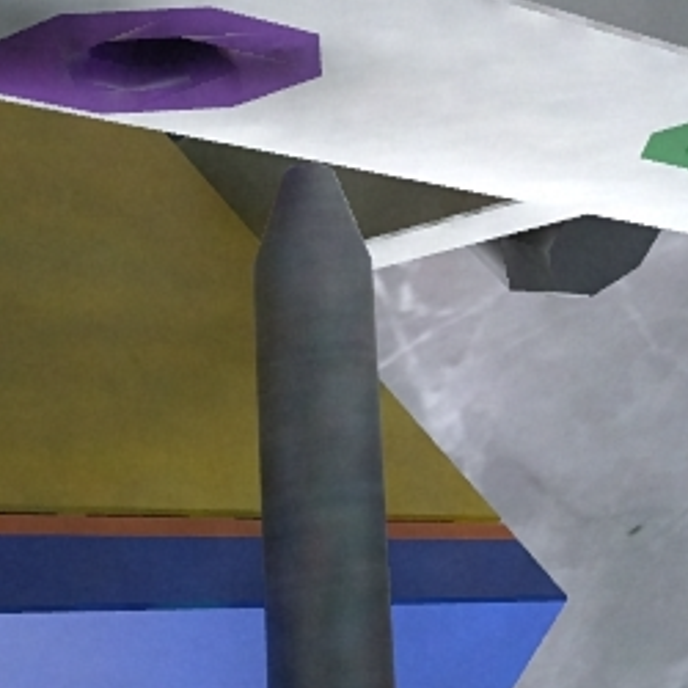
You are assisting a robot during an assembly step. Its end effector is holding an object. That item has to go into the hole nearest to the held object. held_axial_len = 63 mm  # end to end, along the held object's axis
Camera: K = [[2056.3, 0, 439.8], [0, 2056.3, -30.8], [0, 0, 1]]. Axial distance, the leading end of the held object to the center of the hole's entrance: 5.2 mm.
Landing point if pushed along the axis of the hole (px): (303, 69)
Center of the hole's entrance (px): (152, 64)
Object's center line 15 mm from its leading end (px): (321, 468)

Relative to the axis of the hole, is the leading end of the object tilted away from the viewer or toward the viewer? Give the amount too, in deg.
Toward, 1 deg

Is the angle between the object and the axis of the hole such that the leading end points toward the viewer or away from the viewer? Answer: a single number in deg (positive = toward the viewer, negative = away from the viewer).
1

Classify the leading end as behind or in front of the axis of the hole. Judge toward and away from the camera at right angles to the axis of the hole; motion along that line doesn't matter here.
Behind

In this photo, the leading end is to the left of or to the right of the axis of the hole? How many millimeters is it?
Right, 8 mm
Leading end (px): (308, 167)
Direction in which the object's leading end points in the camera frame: [-0.06, -0.94, 0.33]
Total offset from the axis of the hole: 8 mm
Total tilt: 1 deg
